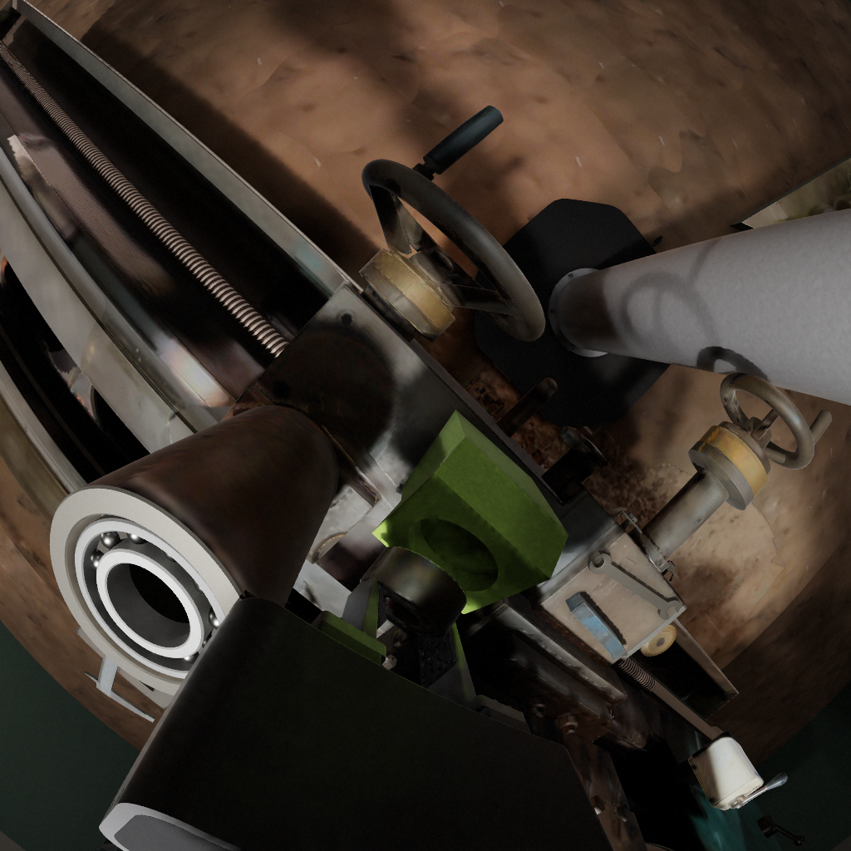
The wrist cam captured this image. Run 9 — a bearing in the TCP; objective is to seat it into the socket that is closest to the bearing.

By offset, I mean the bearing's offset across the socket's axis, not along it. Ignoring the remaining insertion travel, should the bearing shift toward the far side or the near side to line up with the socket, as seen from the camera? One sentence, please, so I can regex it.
It should shift toward the far side.
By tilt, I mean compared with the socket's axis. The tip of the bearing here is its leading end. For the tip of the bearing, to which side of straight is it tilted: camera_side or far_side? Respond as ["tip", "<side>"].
["tip", "camera_side"]
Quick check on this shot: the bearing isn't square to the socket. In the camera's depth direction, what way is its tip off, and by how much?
Toward the camera, 10°
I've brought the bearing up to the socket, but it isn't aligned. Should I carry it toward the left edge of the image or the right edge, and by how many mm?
The right edge, 5.1 mm
